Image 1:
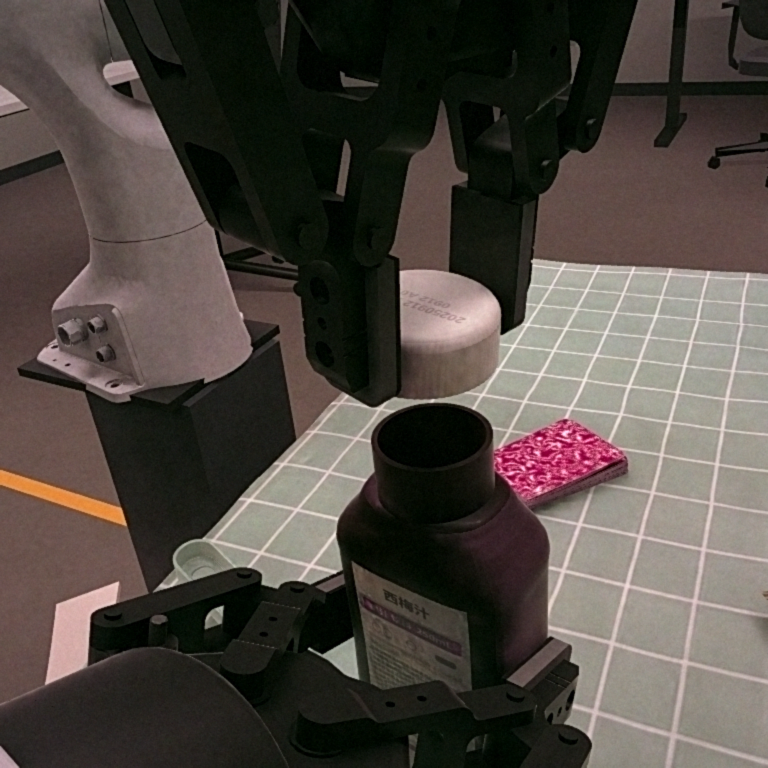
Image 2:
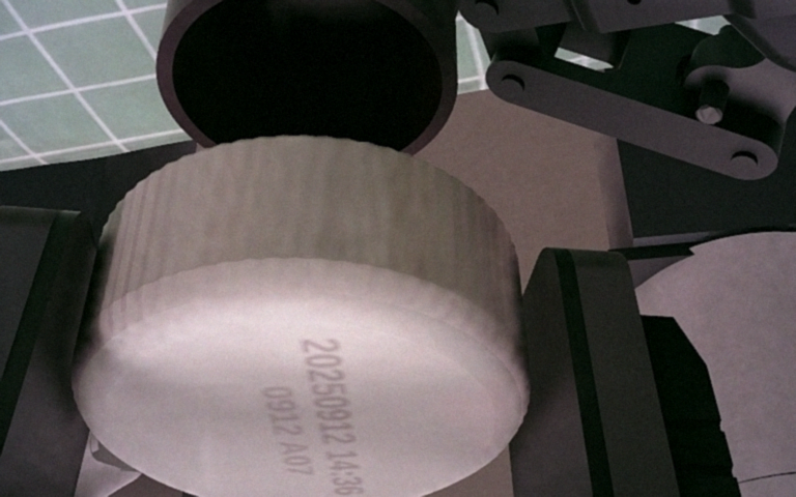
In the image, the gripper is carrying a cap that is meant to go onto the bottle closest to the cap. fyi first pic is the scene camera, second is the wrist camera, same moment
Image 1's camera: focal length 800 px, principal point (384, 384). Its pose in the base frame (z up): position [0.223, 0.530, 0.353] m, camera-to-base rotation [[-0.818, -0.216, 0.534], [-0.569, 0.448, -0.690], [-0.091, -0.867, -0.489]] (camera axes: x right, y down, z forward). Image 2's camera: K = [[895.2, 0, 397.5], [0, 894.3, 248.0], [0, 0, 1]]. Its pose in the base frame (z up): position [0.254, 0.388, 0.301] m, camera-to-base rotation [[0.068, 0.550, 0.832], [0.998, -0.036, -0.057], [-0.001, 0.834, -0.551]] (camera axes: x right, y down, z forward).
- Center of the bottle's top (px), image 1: (431, 434)
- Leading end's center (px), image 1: (420, 355)
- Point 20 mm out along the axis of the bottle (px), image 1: (426, 372)
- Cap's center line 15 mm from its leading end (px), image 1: (420, 305)
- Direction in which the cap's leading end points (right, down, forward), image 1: [0.02, 0.83, 0.56]
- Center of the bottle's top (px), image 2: (308, 91)
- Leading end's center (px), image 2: (311, 283)
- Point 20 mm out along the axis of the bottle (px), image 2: (297, 233)
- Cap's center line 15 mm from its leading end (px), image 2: (304, 415)
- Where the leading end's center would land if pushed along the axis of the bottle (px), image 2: (323, 94)
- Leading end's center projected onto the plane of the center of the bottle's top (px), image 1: (426, 436)
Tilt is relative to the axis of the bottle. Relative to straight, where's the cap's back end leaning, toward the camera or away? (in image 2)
It's leaning toward the camera.
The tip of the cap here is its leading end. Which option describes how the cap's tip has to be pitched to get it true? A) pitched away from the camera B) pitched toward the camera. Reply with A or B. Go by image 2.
B
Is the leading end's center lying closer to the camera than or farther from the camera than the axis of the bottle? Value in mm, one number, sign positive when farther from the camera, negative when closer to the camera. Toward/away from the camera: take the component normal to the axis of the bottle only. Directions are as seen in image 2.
0.3
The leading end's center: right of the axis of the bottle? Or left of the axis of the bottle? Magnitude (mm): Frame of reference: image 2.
Right, 1.8 mm
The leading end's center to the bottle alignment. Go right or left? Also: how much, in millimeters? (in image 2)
Left, 1.8 mm
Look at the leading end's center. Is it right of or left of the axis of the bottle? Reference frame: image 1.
Left
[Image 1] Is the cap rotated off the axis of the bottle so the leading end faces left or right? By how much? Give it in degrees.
Left, 4°
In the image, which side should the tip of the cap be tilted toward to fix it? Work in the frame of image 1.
Right
